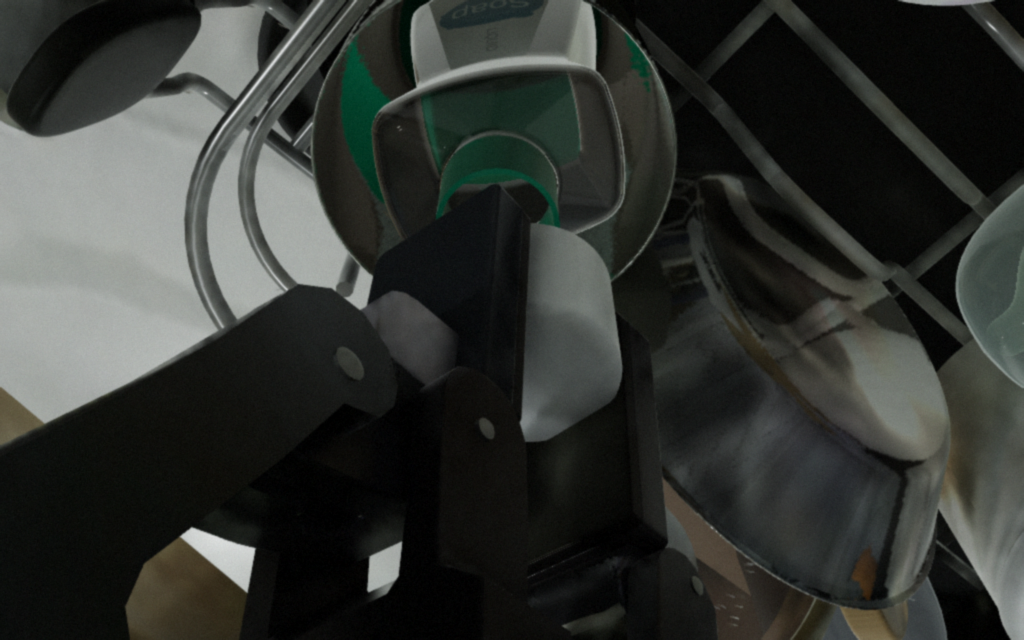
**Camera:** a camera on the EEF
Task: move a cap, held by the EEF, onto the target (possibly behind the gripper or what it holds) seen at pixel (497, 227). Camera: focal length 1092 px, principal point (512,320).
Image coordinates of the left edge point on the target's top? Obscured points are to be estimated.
(434,227)
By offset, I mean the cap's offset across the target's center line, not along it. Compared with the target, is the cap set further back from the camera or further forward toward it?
Further forward
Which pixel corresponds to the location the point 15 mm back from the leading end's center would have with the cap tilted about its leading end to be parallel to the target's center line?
(528,348)
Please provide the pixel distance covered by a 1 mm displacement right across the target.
6.2
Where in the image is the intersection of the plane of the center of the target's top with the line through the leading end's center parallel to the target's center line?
(524,213)
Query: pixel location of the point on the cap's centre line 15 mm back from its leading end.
(530,362)
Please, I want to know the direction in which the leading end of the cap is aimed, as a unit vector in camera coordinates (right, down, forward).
[-0.02, -0.61, 0.79]
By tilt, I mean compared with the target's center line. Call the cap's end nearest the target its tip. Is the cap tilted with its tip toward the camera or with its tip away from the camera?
It's tilted 8° with its tip toward the camera.
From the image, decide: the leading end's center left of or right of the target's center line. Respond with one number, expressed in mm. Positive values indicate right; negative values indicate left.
4.4
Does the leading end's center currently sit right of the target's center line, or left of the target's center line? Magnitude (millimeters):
Right, 4.4 mm
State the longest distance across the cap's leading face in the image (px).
168 px
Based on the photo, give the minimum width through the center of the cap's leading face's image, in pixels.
135 px
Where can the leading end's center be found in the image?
(527,293)
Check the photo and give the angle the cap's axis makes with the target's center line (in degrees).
8°
